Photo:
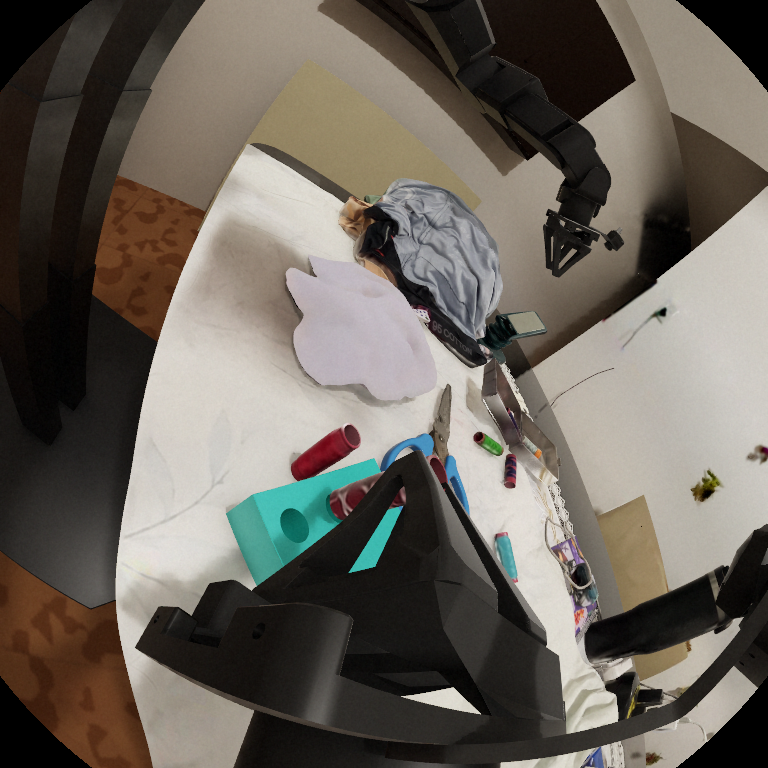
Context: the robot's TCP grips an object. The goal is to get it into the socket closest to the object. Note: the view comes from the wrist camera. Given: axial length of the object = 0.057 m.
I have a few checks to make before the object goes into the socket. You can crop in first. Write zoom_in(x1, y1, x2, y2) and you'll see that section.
zoom_in(290, 470, 400, 580)
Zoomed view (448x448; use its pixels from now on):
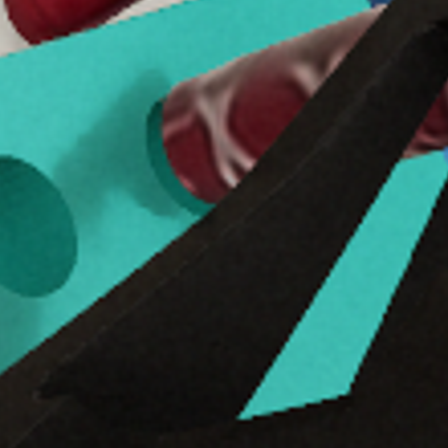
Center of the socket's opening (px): [195, 154]
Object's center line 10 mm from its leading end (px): [260, 126]
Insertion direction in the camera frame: [-0.67, 0.52, 0.54]
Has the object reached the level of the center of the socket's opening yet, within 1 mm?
No
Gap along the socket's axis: 10 mm
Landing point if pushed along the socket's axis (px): [154, 165]
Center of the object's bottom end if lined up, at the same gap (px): [244, 132]
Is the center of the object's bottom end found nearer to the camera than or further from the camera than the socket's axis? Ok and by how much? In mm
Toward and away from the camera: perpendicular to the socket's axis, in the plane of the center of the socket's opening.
7 mm nearer
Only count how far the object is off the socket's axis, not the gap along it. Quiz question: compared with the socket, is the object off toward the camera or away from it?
Toward it
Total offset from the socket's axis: 7 mm
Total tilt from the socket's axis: 7°
